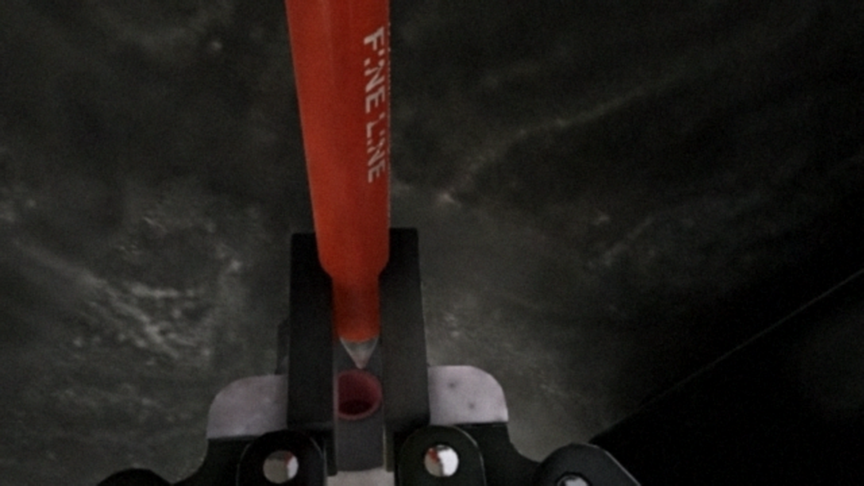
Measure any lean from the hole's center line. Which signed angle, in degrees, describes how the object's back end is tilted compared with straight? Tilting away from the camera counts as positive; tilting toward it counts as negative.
-8°
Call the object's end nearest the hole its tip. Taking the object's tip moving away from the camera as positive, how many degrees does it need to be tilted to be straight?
-8°
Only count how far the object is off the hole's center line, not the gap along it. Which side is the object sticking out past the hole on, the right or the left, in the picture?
right
